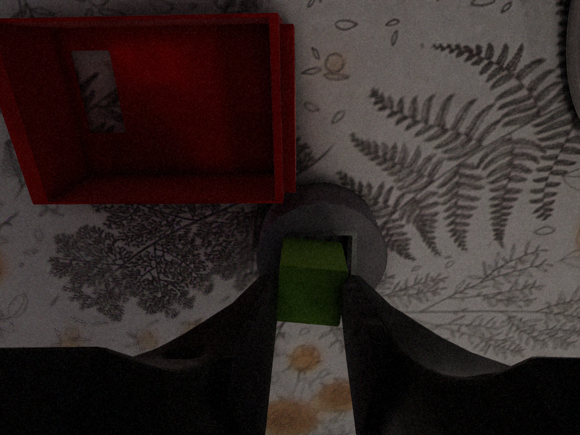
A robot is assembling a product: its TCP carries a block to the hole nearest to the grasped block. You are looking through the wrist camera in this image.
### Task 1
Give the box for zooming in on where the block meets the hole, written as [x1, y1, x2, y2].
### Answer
[220, 180, 370, 330]
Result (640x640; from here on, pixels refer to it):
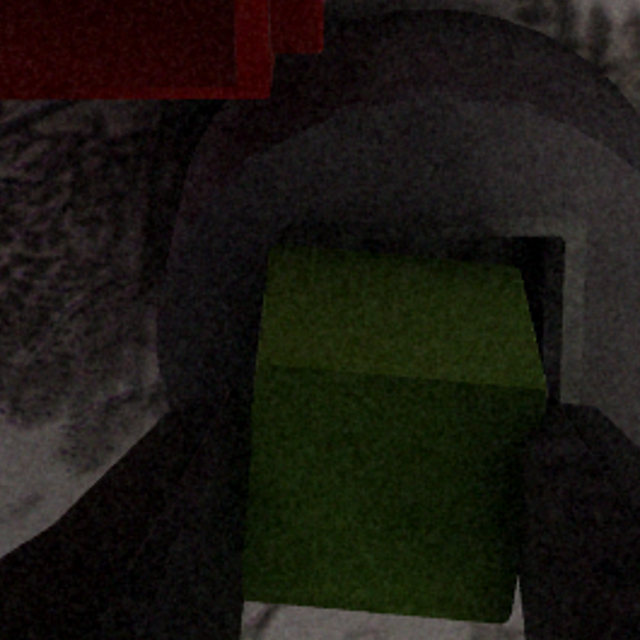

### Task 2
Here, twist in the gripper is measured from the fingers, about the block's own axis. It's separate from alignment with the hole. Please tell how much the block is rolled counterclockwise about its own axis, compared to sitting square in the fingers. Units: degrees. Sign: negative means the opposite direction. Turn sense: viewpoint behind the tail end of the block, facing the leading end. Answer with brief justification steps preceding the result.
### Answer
Across its leading end, its midline runs from x=261, y=350 to x=504, y=372
Square in the fingers, that would run from x=260, y=361 to x=505, y=360
So it's rolled about 6° clockwise
So: -6

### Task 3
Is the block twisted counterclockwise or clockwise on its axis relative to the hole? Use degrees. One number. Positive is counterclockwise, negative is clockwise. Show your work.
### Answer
Across its leading end, its midline runs from x=261, y=350 to x=504, y=372
Matched to the hole, that would run from x=260, y=363 to x=505, y=358
So it's rolled about 7° clockwise
So: -7

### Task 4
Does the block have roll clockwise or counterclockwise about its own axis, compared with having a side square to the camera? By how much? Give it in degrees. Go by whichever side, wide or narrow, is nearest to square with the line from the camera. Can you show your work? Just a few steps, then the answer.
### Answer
Across its leading end, its midline runs from x=261, y=350 to x=504, y=372
Square to the camera, that would run from x=260, y=364 to x=505, y=357
So it's rolled about 8° clockwise
So: Clockwise, 8°

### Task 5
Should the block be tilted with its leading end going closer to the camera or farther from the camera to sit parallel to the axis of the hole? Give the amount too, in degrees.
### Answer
Closer, 4°

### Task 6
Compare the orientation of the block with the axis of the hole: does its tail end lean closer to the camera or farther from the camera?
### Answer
Closer

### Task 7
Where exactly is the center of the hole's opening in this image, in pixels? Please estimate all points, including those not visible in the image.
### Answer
x=433, y=351

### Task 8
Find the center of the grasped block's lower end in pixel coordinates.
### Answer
x=382, y=361

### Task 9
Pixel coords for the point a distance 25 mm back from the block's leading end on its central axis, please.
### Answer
x=387, y=500

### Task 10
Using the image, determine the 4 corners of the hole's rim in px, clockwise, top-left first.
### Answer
x=301, y=242, x=565, y=235, x=558, y=453, x=311, y=458

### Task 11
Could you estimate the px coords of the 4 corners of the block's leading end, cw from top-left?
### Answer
x=270, y=239, x=521, y=262, x=488, y=476, x=252, y=455

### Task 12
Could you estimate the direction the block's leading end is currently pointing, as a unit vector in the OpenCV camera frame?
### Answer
[0.03, -0.37, 0.93]

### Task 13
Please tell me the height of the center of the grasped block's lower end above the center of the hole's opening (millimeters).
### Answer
1.6 mm

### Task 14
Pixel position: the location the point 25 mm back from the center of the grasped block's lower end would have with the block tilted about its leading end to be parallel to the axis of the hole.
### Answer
x=389, y=515

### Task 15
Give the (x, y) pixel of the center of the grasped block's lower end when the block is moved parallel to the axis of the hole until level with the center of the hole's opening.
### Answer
x=382, y=353
